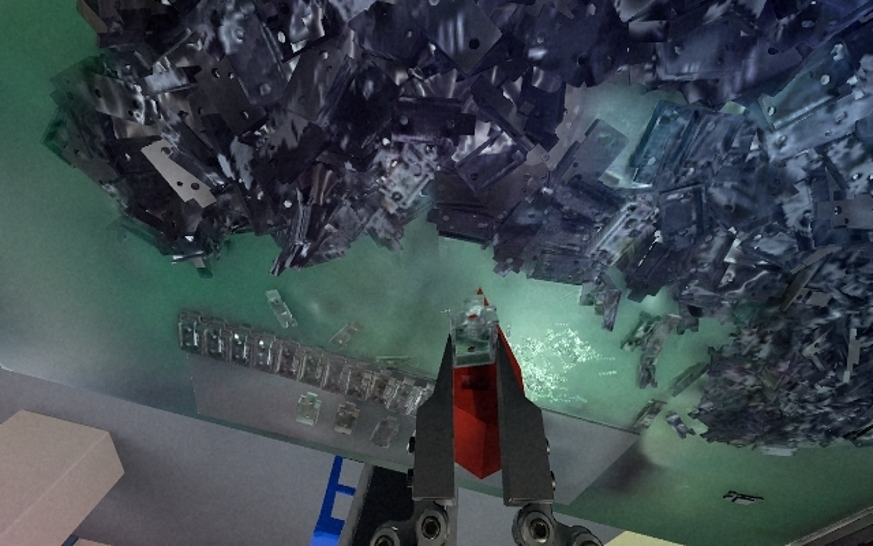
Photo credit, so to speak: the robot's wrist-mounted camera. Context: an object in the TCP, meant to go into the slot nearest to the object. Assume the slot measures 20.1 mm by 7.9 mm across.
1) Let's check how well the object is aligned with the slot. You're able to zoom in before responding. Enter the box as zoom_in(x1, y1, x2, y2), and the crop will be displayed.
zoom_in(390, 240, 550, 400)
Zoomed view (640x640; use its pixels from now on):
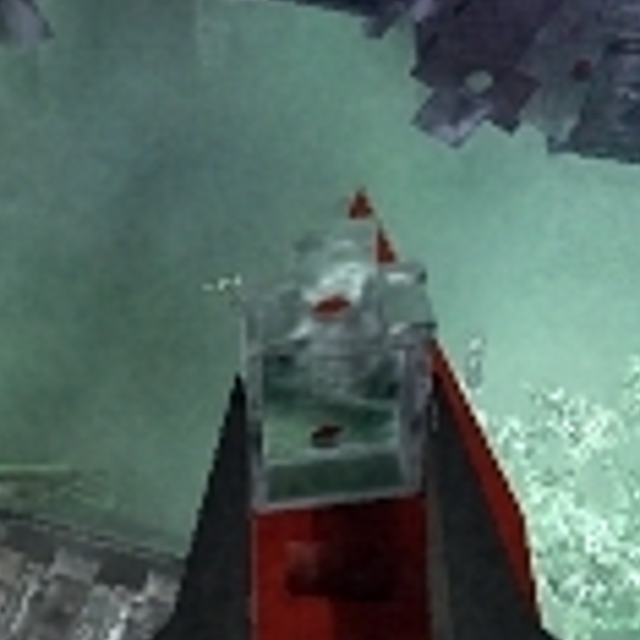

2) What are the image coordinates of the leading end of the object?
(330, 479)

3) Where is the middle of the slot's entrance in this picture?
(375, 573)

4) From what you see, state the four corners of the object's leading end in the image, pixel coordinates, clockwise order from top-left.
(245, 464), (405, 446), (418, 494), (252, 513)

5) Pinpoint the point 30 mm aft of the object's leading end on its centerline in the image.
(335, 300)

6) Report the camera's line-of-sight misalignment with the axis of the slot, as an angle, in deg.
41 deg

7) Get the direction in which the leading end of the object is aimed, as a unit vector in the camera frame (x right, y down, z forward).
[0.05, 0.76, 0.65]

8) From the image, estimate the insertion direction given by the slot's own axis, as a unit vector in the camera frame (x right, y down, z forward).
[0.03, 0.86, 0.51]

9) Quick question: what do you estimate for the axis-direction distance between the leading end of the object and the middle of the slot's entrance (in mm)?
8.9 mm

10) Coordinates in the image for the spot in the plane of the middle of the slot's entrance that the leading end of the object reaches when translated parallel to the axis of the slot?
(328, 534)

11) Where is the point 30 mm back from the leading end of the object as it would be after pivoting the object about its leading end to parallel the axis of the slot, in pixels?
(338, 264)

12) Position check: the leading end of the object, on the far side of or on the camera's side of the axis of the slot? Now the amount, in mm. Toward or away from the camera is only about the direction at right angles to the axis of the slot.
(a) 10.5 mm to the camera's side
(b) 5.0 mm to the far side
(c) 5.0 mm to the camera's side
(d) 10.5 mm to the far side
b

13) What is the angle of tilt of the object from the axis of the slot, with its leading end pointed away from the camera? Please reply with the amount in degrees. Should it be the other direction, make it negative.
10

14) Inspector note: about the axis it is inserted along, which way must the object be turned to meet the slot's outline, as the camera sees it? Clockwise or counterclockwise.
clockwise

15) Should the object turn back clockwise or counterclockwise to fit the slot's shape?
clockwise

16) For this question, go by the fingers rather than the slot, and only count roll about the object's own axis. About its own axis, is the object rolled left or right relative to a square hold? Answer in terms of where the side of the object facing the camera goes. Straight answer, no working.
Right

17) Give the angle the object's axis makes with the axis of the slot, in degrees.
10 deg
